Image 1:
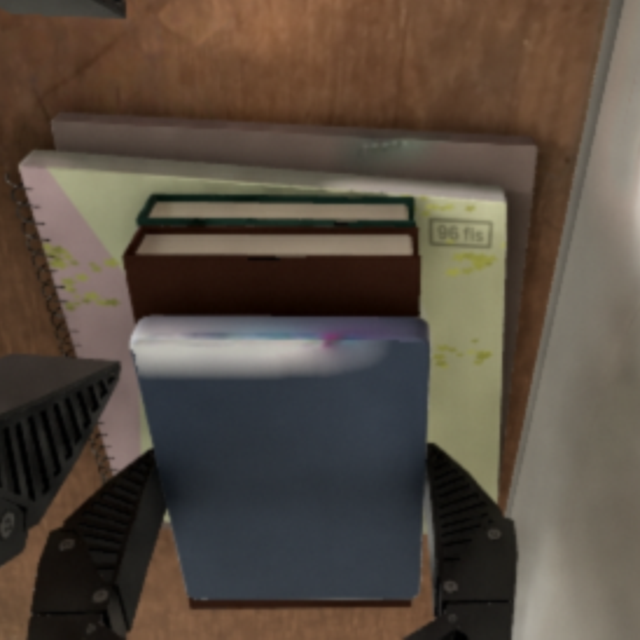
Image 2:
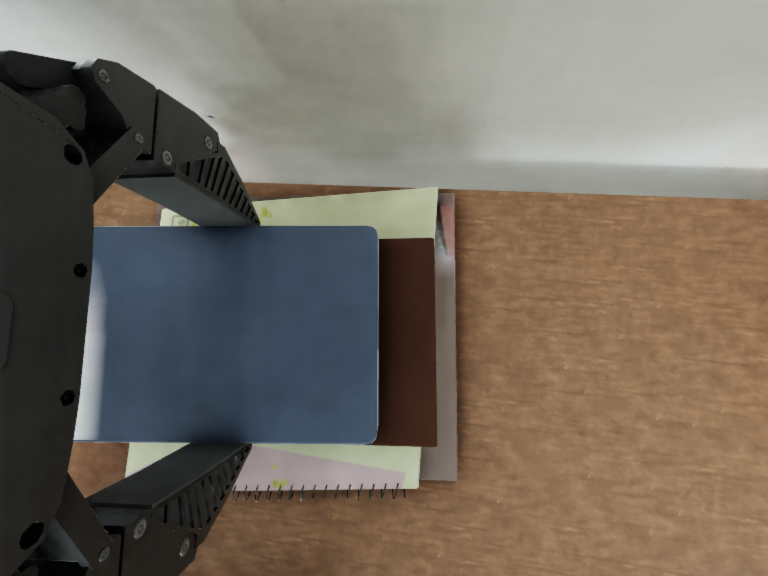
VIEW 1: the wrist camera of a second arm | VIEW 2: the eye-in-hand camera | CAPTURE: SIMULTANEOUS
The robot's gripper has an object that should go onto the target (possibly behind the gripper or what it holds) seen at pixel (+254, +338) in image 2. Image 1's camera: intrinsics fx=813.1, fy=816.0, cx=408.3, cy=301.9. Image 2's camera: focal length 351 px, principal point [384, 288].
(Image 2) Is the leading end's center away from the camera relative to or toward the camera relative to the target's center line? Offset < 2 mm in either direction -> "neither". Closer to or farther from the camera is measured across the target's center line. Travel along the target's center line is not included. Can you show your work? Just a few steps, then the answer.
Image 2: leading end at [233, 330], target at [254, 338]
Image 1: leading end at [296, 462], target at [288, 459]
Let g be the gap along the axis, d the offset away from image 2's camera, and s the offset downward in image 2
s ≈ -5.0 mm
In image 2 it looks 9.6 mm out along the axis: 0.42 g + 0.91 d + 0.03 s = 9.6
In image 1 it looks 0.9 mm out along the axis: 0.68 g - 0.71 d + 0.18 s = 0.9
Solving: g = 9.3 mm, d = 6.4 mm
=> away
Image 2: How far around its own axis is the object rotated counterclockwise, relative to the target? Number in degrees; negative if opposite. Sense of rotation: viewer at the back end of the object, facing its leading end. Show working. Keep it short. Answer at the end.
Across its leading end, its midline runs from [229, 435] to [237, 231]
Matched to the target, that would run from [229, 435] to [237, 231]
So it's rolled about 0°
=> 0
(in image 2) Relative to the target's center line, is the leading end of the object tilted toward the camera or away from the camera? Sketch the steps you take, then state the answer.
If it were straight, the object would be seen about 28° from end-on
It's seen about 24° from end-on
Its back end leans 28 - 24 = 4° toward the camera, so its leading end points away from the camera
=> away
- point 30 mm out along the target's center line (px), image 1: [280, 512]
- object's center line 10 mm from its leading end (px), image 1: [294, 481]
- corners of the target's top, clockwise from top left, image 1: [119, 254], [422, 255], [412, 609], [188, 610]
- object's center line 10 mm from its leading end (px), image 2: [224, 331]
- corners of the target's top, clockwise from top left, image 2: [94, 243], [435, 236], [438, 448], [78, 438]
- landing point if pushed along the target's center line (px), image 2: [242, 330]
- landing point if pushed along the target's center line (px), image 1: [298, 447]
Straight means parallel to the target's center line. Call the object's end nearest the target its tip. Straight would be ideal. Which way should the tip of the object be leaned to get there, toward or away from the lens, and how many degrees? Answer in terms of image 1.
Away from the lens, 4°
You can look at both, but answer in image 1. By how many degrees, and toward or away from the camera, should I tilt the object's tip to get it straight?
4 degrees, away from the camera.
